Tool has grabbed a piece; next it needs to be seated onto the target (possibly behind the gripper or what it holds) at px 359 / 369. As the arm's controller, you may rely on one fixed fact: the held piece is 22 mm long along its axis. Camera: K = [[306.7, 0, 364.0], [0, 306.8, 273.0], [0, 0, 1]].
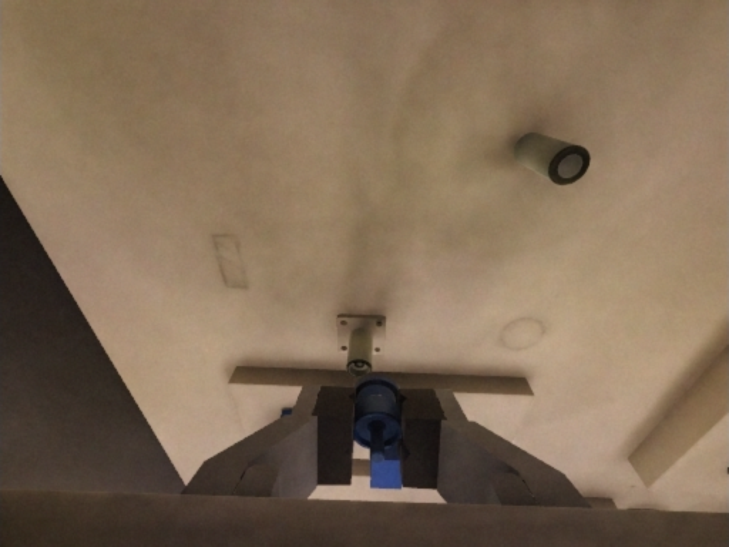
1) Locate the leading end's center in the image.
(375, 390)

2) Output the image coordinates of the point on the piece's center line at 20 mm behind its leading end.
(377, 449)

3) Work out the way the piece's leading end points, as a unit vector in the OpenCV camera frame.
[0.02, -0.36, 0.93]

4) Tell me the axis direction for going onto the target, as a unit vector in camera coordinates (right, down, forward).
[0.03, -0.53, 0.85]

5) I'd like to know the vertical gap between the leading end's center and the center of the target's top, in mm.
6.5 mm

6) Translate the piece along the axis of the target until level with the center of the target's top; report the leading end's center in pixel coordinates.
(375, 373)

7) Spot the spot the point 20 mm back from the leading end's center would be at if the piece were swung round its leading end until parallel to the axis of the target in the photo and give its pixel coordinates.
(375, 459)

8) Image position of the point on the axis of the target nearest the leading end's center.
(358, 387)

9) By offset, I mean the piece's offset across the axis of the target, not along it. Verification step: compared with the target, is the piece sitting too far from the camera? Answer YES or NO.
YES

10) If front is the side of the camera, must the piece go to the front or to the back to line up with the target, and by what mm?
To the front, 1.3 mm.

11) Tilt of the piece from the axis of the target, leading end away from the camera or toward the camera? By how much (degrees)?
Away, 11°

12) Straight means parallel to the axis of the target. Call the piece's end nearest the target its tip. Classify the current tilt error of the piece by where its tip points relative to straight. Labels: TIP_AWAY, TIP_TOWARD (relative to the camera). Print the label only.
TIP_AWAY
